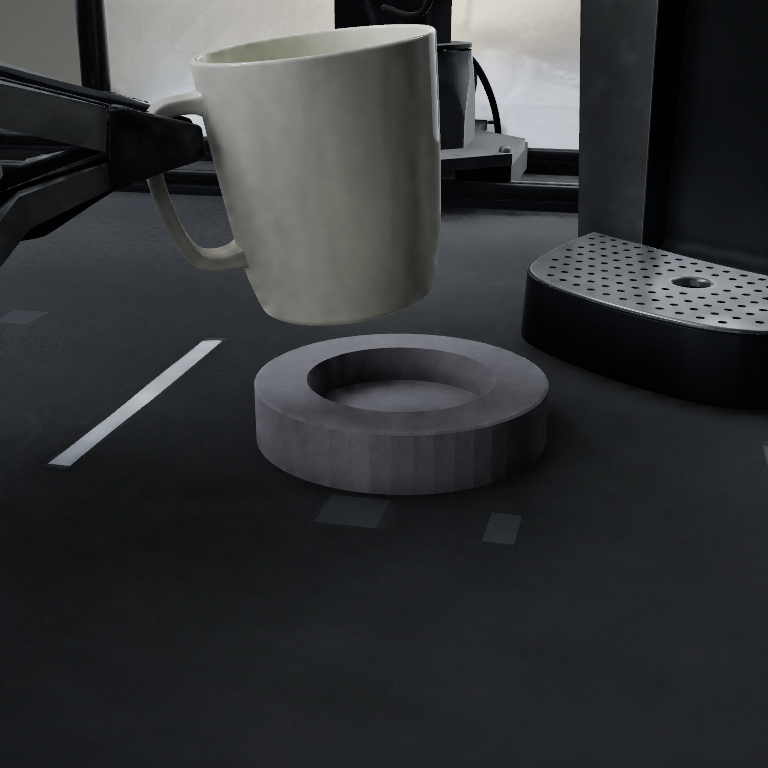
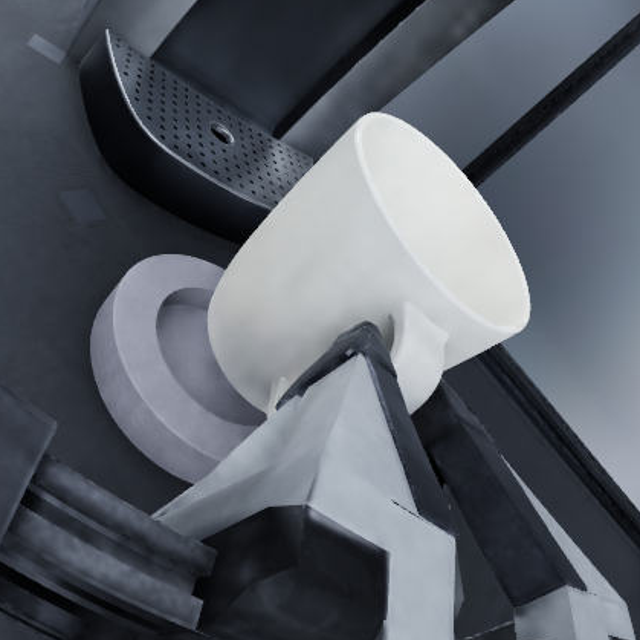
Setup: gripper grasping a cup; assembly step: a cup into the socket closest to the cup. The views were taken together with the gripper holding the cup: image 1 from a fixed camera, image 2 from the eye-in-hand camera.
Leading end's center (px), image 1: (347, 297)
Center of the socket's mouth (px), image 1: (401, 377)
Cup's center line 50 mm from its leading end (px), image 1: (328, 156)
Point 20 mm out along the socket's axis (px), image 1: (401, 325)
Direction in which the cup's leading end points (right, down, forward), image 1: [0.12, 0.91, 0.39]
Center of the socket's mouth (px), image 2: (226, 353)
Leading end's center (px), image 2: (272, 348)
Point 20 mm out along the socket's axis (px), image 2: (253, 327)
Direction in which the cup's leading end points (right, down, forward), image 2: [-0.73, 0.56, 0.41]
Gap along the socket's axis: 33.1 mm
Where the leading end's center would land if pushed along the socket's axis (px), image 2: (223, 391)
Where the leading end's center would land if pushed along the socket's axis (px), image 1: (348, 385)
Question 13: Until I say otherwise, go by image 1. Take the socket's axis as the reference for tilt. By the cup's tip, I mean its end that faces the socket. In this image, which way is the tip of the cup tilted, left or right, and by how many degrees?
Right, 7 degrees
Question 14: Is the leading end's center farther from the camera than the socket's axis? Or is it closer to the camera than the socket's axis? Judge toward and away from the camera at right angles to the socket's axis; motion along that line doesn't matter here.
Closer
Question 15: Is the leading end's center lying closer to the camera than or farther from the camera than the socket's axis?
Closer
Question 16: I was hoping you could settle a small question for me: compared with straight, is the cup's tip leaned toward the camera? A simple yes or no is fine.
No
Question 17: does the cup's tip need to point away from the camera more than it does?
no
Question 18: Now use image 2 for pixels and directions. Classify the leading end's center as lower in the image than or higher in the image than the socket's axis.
Lower
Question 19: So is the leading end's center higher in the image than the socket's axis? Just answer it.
No
